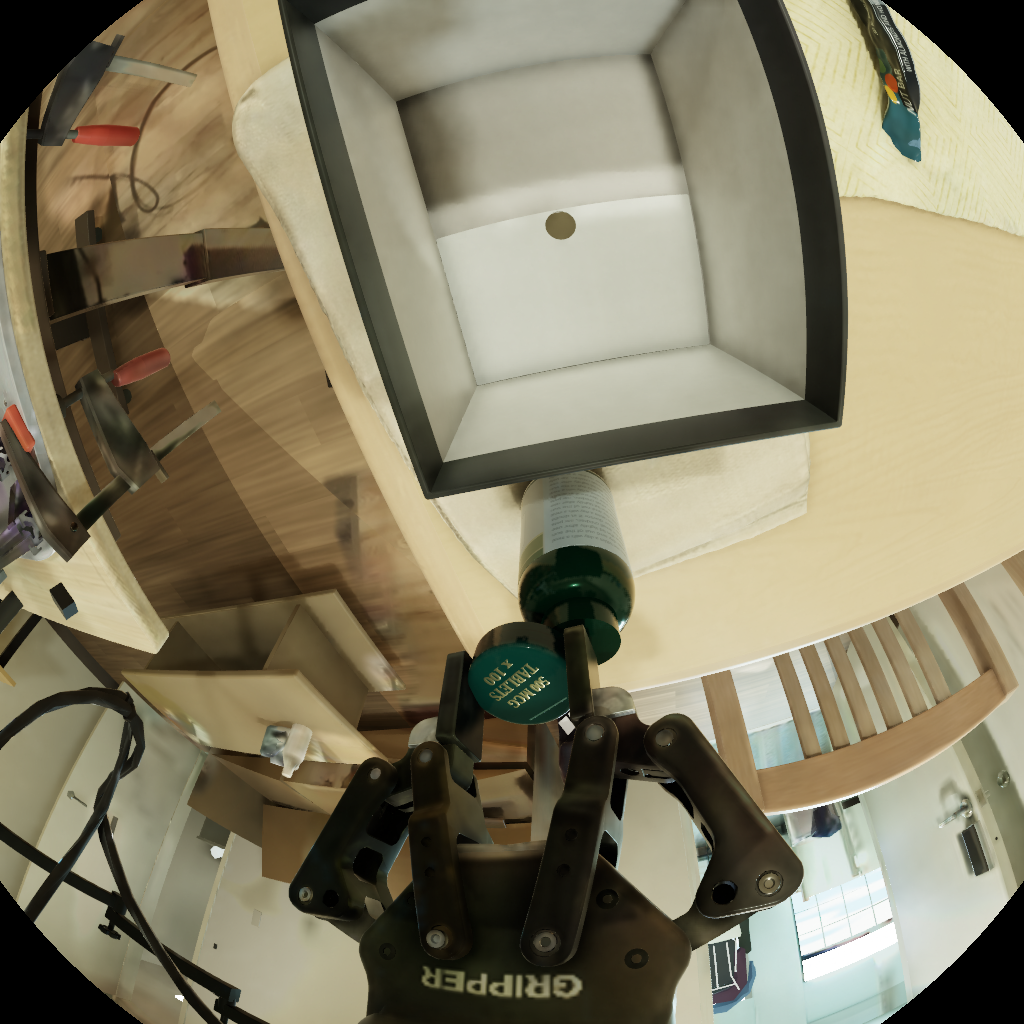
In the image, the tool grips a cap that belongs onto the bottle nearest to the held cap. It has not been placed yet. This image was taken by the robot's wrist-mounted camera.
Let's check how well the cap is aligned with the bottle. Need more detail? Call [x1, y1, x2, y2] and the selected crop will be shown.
[320, 480, 660, 820]
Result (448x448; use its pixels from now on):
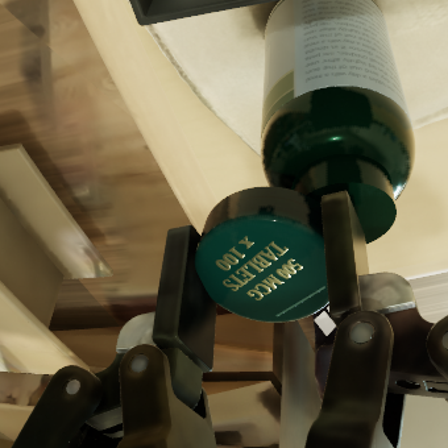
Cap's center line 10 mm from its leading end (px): (268, 265)
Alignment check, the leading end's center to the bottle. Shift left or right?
Right
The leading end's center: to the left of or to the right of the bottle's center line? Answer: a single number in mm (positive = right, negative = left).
-20.6
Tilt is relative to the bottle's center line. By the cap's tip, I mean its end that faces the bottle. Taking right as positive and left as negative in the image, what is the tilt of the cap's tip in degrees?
5°
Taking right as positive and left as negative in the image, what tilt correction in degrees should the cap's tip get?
-5°
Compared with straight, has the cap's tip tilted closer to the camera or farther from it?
Farther from the camera.
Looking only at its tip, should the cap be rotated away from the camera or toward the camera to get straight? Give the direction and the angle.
Toward the camera, 13°
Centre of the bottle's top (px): (344, 218)
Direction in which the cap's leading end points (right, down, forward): [0.14, -0.34, 0.93]
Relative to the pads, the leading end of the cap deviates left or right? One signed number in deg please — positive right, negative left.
+2
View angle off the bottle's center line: 51 degrees
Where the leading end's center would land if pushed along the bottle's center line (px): (273, 224)
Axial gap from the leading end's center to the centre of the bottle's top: 6.6 mm
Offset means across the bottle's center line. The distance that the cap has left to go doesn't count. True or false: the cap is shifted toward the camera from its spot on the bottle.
False
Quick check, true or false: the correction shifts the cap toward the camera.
True
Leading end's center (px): (272, 242)
